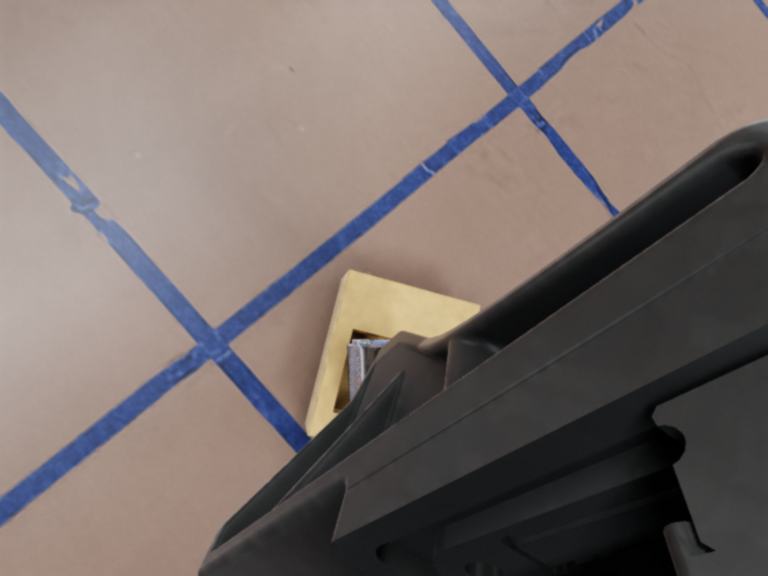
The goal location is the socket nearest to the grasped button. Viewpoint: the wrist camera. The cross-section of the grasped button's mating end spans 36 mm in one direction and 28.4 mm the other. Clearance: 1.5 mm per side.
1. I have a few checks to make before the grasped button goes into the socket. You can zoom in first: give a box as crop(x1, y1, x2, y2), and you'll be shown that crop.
crop(260, 310, 440, 490)
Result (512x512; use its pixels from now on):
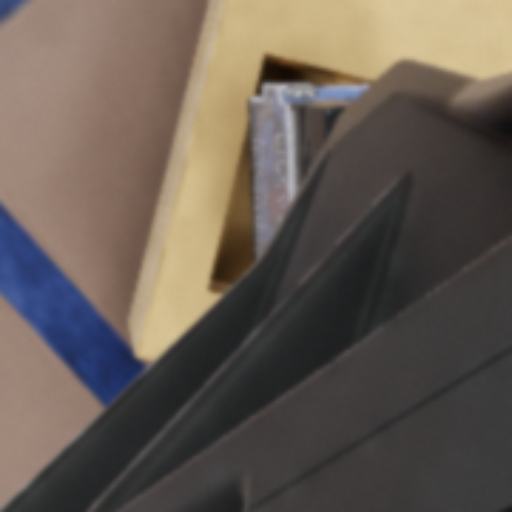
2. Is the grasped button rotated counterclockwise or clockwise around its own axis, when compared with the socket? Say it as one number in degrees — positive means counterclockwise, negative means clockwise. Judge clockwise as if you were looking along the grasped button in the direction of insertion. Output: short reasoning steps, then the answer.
Across its leading end, its midline runs from (331, 84) to (340, 298)
Matched to the socket, that would run from (359, 86) to (311, 297)
So it's rolled about 16° counterclockwise
=> +16
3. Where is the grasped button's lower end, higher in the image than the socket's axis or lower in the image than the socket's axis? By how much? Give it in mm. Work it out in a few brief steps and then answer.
Leading end at (335, 190), socket at (328, 191)
Gap along the axis ≈ 5.5 mm
Pushed straight in, it lands at (328, 187)
Its miss has a component of 3.0 px up in the image
Scale that way ≈ 6.17 px/mm
Offset = 3.0 / 6.17 = 0.5 mm
=> higher, 0.5 mm
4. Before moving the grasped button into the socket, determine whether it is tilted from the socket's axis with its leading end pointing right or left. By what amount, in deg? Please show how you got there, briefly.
Leading end at (335, 190)
10 mm back along its center line: (357, 197)
If it were straight, that would be at (349, 195)
The difference has a component of 7.4 px right
At about 6.38 px/mm, that's 7.4 / 6.38 = 1.2 mm
Its back end leans asin(1.2 / 10) = 7° that way, so its leading end points left
=> left, 7°
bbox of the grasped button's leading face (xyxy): [247, 79, 421, 308]
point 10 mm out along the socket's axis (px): (341, 195)
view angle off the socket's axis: 13°
